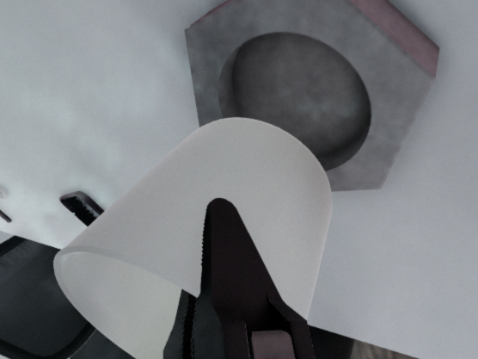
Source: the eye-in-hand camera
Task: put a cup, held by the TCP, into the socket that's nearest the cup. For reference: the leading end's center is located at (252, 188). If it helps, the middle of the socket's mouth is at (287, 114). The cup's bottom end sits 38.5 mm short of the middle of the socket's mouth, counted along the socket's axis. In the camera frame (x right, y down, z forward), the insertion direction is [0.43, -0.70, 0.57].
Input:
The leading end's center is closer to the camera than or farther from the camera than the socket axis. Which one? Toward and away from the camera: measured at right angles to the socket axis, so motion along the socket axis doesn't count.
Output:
Farther
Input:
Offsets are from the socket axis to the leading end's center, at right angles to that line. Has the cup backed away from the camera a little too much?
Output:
Yes
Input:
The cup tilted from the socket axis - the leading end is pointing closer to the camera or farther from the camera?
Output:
Farther
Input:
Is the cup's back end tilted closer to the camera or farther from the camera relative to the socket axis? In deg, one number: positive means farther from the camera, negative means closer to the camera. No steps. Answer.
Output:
-9
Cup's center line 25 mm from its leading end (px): (231, 224)
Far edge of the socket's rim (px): (260, 160)
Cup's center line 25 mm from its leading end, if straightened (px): (229, 228)
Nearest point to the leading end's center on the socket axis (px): (257, 163)
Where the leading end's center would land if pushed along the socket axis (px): (280, 140)
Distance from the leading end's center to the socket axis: 17.5 mm
